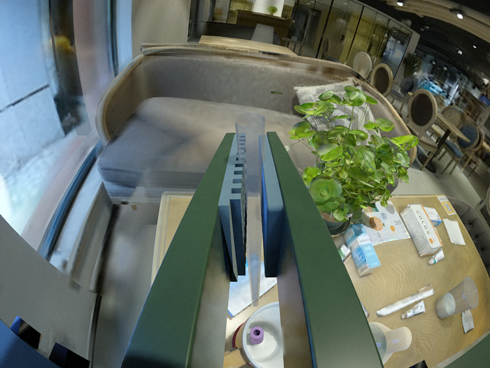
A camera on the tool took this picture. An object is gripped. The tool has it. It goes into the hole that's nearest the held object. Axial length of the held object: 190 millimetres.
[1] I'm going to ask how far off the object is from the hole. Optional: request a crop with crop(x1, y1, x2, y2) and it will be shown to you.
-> crop(190, 268, 290, 368)
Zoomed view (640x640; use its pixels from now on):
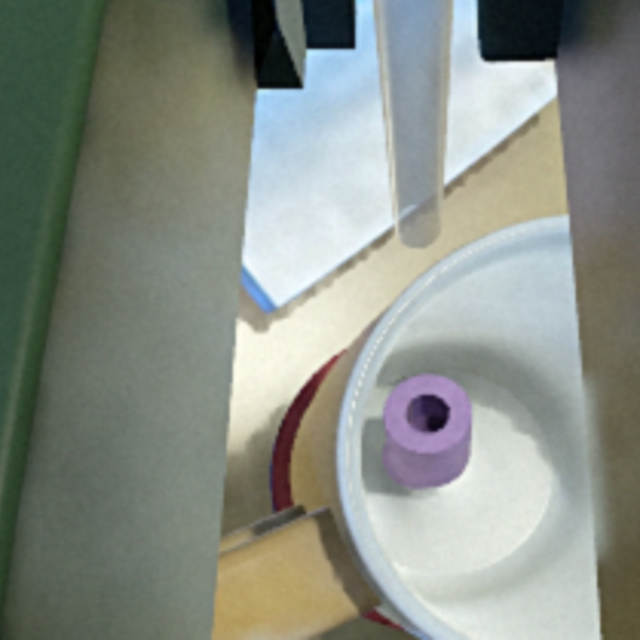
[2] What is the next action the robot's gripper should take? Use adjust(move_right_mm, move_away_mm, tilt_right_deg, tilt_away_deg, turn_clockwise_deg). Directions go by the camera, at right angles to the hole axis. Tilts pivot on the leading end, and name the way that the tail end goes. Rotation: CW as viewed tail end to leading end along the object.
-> adjust(-0.2, -0.2, 0, 12, 0)
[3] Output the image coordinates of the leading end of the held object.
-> (417, 226)
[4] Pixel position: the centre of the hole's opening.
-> (427, 413)
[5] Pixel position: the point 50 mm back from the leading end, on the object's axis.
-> (416, 144)
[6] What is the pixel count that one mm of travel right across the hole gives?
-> 4.6
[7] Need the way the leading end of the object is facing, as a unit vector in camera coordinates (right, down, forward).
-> [0.05, 0.69, 0.72]
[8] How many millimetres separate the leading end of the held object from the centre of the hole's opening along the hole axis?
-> Hard to tell at this size: about 82 to 115 mm. A closer look would help.
